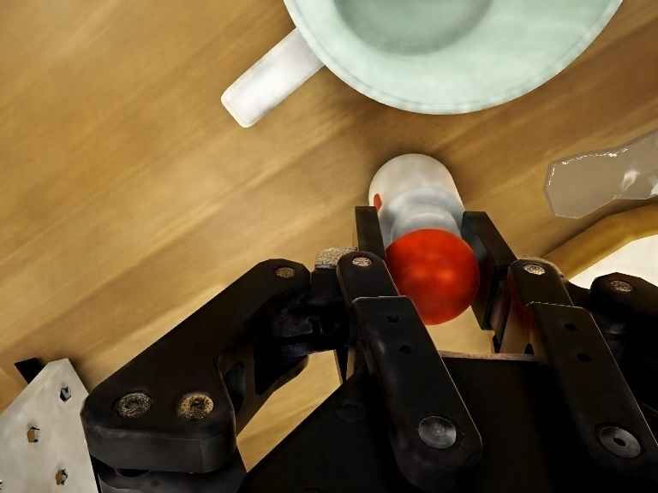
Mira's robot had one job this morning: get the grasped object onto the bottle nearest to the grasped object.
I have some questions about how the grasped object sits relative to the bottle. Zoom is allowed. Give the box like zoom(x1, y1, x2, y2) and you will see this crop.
zoom(330, 190, 500, 360)
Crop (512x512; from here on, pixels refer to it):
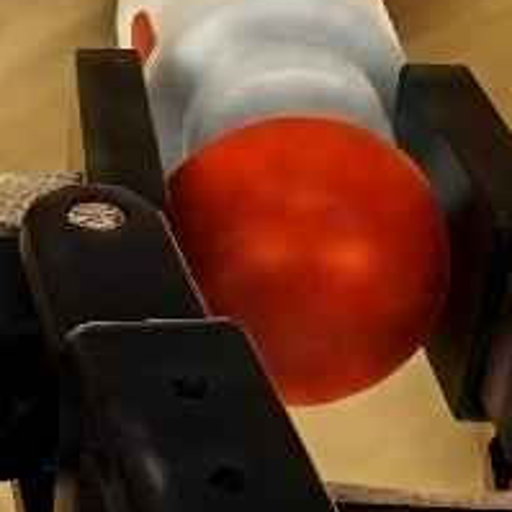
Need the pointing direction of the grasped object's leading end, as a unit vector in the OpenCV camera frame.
[0.01, -0.45, 0.89]
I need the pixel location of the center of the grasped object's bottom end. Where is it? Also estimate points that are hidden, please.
[288, 249]
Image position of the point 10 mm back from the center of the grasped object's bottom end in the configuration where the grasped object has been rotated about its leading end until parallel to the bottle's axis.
[302, 298]
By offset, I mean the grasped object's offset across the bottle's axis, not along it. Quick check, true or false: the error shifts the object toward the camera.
False
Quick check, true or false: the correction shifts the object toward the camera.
True
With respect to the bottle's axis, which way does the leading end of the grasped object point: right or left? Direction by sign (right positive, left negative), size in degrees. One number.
-1
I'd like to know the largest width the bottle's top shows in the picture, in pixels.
215
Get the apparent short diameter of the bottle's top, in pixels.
189
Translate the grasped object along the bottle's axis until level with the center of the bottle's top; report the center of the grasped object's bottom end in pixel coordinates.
[274, 198]
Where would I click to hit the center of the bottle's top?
[292, 168]
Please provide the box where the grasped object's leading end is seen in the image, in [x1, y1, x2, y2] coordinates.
[138, 113, 440, 373]
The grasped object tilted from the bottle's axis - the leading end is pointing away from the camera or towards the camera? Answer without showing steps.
Towards
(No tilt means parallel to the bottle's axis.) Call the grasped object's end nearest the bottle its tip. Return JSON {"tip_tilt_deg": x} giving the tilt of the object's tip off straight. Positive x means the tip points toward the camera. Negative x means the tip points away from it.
{"tip_tilt_deg": 3}
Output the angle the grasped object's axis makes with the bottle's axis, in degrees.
3
